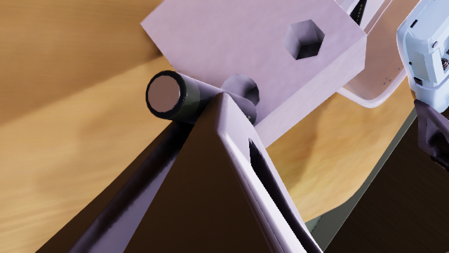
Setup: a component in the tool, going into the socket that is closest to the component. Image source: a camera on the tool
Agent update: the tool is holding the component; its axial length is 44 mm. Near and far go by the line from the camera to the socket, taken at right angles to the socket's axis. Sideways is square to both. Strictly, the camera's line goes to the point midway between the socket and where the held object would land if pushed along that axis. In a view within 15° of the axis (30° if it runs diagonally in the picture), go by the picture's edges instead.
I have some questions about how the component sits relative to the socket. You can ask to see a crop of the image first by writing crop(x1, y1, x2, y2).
crop(170, 50, 320, 200)
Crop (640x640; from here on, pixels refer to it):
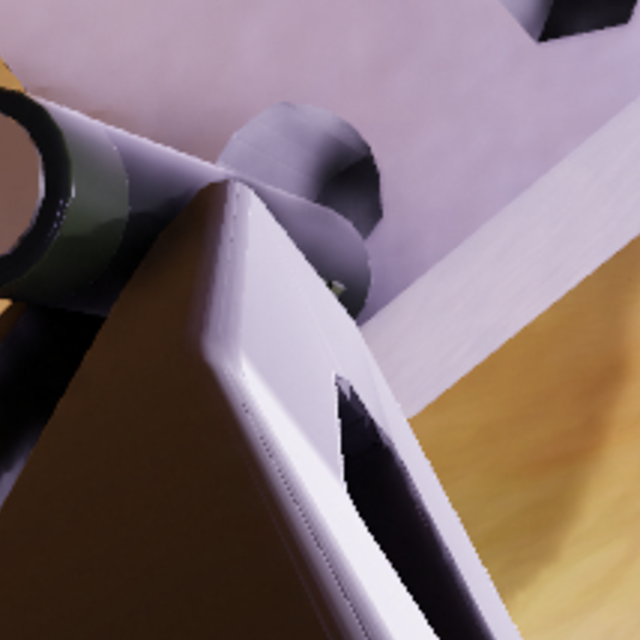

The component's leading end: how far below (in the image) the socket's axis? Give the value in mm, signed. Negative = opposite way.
5

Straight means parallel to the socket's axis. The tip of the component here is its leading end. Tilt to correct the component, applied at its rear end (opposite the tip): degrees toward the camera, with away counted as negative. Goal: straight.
6.7°

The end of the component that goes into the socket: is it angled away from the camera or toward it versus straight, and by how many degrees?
Toward the camera, 6.7°

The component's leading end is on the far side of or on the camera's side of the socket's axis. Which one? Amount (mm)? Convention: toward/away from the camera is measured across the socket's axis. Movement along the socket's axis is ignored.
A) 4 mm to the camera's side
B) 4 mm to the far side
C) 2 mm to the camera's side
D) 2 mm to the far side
A

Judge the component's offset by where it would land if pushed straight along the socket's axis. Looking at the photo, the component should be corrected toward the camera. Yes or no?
No
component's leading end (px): (313, 279)
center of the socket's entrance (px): (295, 191)
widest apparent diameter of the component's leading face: 139 px
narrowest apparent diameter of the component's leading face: 126 px
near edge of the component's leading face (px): (372, 304)
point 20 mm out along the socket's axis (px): (206, 148)
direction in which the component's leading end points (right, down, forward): [0.42, 0.08, 0.90]
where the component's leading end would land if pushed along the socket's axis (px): (318, 281)
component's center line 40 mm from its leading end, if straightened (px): (98, 209)
